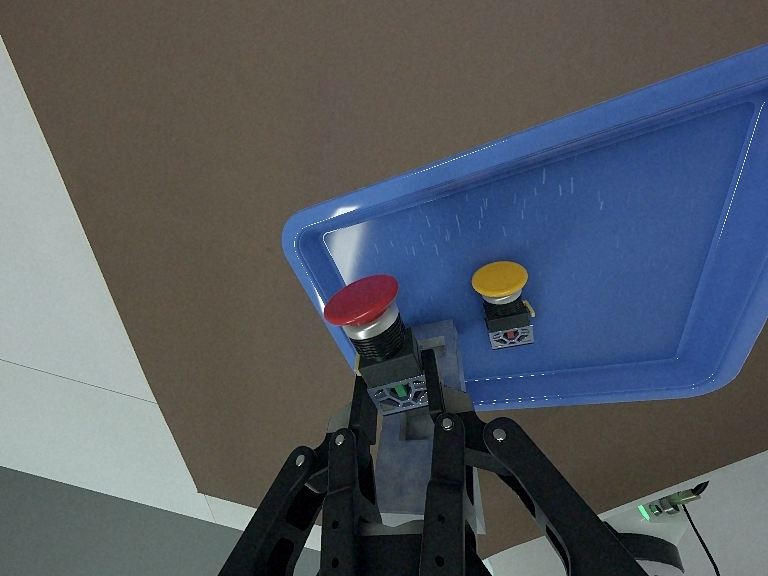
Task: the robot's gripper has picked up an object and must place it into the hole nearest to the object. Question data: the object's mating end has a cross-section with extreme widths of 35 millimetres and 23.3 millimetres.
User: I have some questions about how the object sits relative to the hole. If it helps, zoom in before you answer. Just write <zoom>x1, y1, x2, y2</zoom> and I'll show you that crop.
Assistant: <zoom>300, 220, 520, 440</zoom>
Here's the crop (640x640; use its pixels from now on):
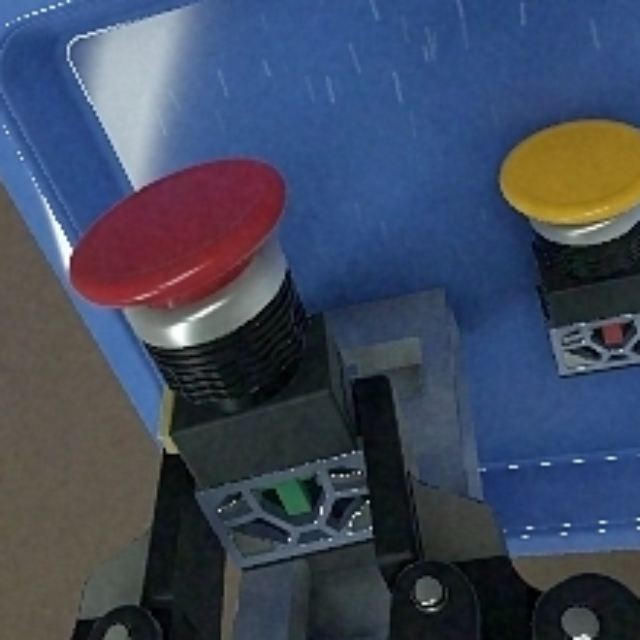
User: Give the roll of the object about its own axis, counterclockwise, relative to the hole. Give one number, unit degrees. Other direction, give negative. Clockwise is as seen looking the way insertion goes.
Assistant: +8
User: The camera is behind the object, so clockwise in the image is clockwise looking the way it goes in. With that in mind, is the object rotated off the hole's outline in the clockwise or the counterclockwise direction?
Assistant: It's rotated off in the counterclockwise direction.
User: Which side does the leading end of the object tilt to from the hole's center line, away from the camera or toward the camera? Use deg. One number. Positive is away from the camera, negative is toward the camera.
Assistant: -3
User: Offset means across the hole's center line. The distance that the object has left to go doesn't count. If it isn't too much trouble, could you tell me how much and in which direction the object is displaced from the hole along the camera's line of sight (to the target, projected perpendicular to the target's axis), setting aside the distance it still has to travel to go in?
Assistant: 2.8 mm toward the camera
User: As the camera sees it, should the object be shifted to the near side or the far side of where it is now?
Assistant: the far side
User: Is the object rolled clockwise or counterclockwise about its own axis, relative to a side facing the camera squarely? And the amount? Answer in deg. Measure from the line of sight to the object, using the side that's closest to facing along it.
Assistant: Clockwise, 19°
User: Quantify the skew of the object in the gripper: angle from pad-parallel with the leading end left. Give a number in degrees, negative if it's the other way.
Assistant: -2
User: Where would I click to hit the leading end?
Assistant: [320, 510]
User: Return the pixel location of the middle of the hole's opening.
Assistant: [362, 586]
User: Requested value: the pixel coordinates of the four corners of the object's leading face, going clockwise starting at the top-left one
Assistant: [245, 488], [392, 451], [408, 536], [242, 575]
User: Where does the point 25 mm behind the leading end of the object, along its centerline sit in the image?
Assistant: [278, 428]
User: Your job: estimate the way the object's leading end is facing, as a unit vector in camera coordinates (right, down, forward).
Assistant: [0.37, 0.83, 0.42]
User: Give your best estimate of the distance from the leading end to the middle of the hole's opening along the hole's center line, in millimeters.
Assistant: 33.1 mm
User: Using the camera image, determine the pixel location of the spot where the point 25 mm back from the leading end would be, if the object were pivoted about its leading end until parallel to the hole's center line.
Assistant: [278, 433]
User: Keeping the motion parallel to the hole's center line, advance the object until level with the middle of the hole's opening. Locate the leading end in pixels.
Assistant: [366, 596]
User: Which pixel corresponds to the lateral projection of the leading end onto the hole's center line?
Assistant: [315, 500]
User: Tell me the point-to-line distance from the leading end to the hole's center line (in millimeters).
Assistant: 2.8 mm
